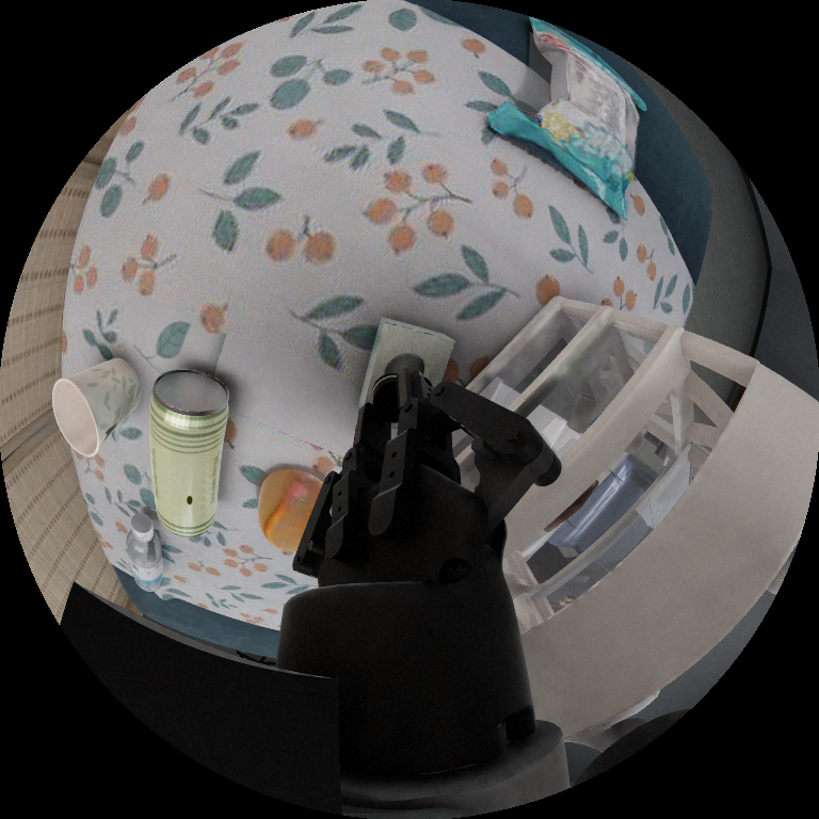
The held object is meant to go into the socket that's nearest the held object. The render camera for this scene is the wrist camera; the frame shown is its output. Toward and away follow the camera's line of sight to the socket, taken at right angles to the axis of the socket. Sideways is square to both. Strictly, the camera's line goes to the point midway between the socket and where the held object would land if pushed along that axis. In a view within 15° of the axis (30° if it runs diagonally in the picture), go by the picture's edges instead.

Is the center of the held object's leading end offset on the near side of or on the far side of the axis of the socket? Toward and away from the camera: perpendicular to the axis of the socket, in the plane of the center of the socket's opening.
far side
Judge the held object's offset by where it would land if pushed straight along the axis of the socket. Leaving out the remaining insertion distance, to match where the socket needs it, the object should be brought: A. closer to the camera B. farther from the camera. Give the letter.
A
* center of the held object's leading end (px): (391, 391)
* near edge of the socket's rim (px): (397, 355)
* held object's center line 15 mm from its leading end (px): (394, 399)
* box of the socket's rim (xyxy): [384, 353, 428, 396]
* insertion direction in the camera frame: [-0.19, -0.43, 0.88]
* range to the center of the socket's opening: 20.1 cm
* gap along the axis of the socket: 10.4 mm
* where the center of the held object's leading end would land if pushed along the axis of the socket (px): (389, 385)
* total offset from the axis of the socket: 14.1 mm
